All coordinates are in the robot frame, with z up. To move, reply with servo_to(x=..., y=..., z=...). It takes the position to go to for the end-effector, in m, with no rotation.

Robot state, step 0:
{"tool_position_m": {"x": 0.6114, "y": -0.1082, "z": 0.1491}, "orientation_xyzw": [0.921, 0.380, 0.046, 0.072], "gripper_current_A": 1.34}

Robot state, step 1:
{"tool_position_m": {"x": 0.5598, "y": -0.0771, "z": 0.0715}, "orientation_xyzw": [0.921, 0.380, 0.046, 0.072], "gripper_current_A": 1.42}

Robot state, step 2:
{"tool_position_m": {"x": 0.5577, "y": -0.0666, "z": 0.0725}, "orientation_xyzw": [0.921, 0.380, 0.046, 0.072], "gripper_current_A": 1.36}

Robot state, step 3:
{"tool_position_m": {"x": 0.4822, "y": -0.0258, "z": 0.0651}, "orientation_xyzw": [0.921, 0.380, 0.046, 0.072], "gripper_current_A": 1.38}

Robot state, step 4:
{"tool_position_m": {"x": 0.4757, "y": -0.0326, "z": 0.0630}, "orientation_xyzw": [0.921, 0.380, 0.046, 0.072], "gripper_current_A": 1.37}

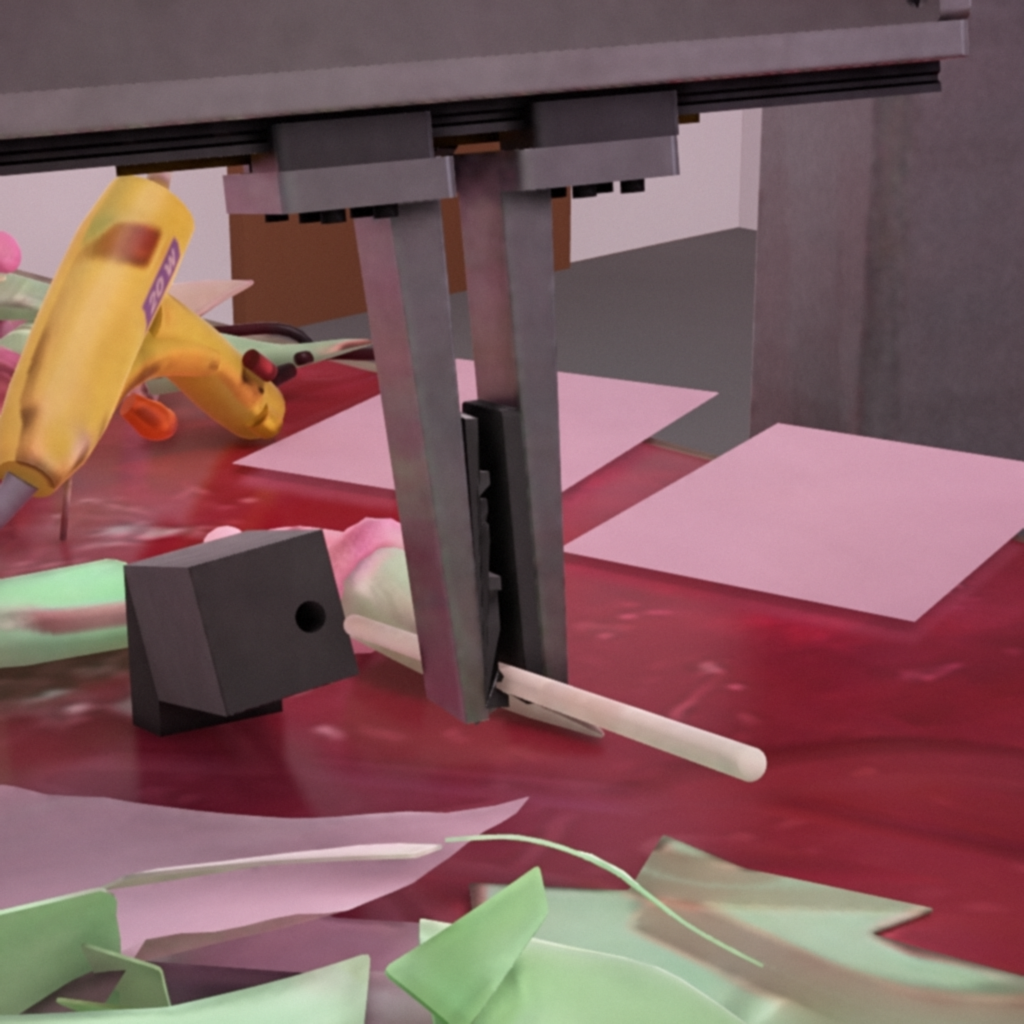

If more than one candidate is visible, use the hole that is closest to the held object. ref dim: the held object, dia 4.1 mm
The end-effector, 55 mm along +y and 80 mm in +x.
servo_to(x=0.5557, y=0.0224, z=0.0630)
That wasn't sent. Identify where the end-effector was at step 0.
{"x": 0.6114, "y": -0.1082, "z": 0.1491}
